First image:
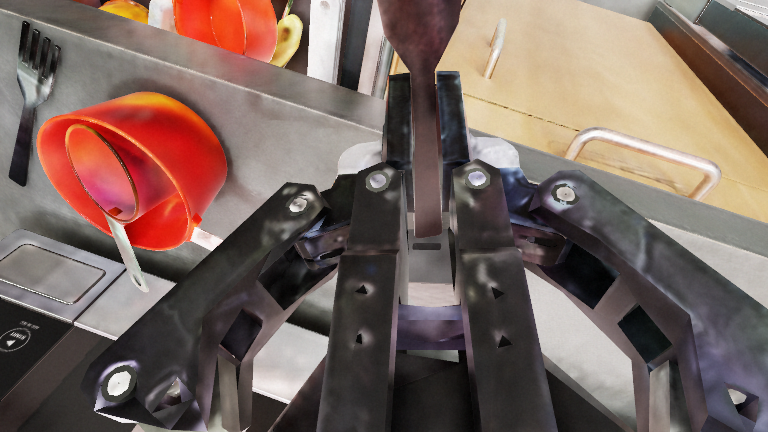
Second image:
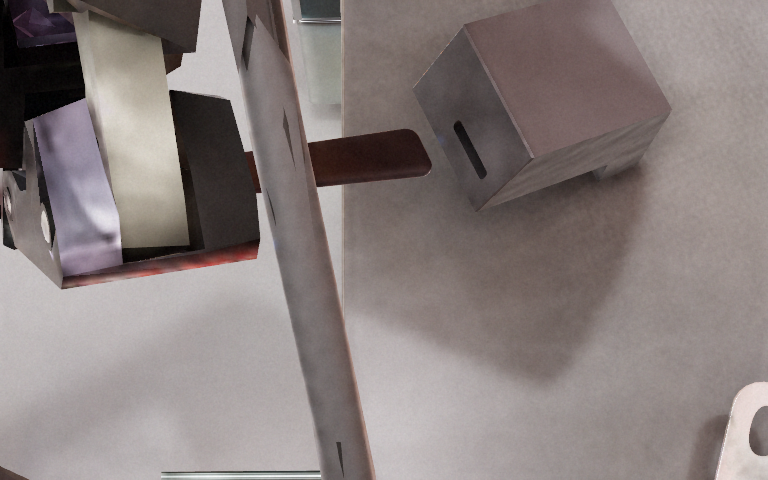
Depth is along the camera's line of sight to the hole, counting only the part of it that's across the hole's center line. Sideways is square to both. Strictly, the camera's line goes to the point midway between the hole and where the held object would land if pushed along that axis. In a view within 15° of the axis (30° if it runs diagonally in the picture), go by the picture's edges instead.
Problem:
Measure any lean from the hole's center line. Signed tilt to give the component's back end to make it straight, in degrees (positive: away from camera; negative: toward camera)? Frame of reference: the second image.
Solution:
-6.1°

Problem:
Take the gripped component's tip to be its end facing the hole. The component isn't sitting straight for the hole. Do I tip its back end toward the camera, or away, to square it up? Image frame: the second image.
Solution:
Toward

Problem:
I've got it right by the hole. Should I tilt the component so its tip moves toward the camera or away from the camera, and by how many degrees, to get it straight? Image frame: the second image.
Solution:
Tip away from the camera, 6.1°

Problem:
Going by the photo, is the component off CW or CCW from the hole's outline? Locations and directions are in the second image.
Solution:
It's off 16.5° CCW.

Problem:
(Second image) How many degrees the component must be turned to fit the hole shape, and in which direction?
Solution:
16.5° clockwise

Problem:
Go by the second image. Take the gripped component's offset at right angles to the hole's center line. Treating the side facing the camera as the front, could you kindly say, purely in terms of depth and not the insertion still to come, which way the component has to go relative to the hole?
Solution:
Toward the front

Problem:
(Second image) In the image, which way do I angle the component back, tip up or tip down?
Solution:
Tip up

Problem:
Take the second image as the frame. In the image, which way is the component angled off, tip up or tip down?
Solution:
Tip down

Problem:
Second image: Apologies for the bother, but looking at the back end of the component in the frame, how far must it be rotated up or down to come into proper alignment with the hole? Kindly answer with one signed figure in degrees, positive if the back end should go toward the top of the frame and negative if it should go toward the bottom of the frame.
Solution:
-9.8°

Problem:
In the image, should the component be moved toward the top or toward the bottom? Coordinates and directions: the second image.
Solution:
Bottom

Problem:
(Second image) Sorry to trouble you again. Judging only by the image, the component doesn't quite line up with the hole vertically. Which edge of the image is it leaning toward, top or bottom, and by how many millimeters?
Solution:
Top, 3.0 mm
